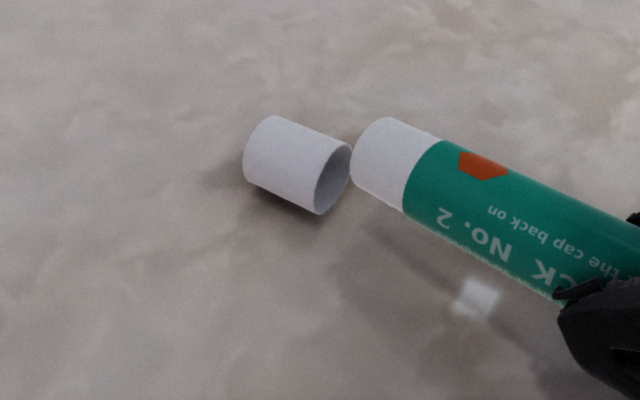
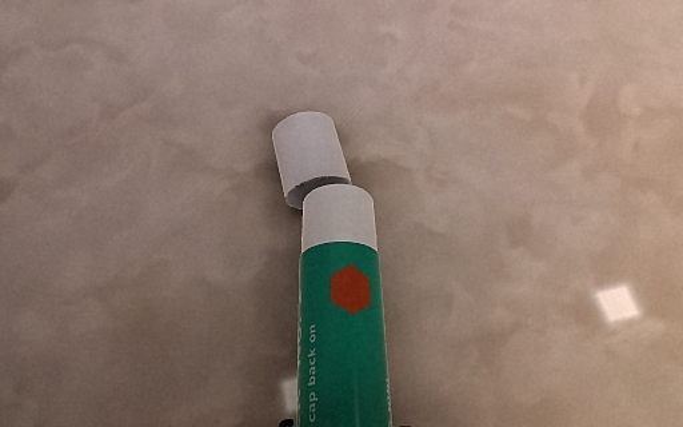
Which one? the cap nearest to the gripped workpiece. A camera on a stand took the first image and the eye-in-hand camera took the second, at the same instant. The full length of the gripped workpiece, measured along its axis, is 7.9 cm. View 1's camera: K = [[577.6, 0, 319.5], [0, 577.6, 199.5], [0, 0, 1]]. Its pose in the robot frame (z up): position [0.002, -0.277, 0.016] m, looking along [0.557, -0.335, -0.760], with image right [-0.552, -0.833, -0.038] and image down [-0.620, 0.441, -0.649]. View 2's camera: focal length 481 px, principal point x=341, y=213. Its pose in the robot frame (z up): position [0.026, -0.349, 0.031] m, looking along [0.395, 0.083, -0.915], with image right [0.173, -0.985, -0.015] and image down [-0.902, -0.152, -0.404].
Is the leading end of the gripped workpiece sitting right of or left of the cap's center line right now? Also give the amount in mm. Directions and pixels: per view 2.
Right, 4.3 mm
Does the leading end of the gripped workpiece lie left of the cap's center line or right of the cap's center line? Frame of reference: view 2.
Right
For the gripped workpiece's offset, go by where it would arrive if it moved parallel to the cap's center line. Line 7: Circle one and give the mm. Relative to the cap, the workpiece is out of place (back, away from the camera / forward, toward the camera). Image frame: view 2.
Forward, toward the camera, 11.3 mm
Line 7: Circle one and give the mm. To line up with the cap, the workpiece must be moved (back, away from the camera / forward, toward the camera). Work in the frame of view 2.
Back, away from the camera, 11.3 mm
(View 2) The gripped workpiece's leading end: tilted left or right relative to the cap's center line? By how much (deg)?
Right, 11.7 degrees
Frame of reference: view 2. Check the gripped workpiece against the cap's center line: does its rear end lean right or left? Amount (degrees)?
Left, 11.7 degrees
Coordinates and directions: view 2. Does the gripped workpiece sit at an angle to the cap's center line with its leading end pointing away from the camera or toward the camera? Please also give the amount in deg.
Away, 8.3 degrees
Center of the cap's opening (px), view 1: x=333, y=179
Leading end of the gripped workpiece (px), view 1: x=374, y=152
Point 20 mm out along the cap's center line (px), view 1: x=404, y=211
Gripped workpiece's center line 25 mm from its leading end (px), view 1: x=464, y=198
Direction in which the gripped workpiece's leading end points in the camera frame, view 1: [-0.70, -0.43, 0.57]
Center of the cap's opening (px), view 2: x=319, y=193
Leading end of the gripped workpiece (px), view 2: x=338, y=203
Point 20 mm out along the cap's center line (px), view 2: x=335, y=258
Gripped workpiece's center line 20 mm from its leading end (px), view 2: x=340, y=275
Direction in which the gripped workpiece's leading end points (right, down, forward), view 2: [-0.03, -0.86, 0.52]
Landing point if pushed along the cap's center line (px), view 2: x=329, y=170
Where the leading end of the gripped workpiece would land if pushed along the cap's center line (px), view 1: x=339, y=137
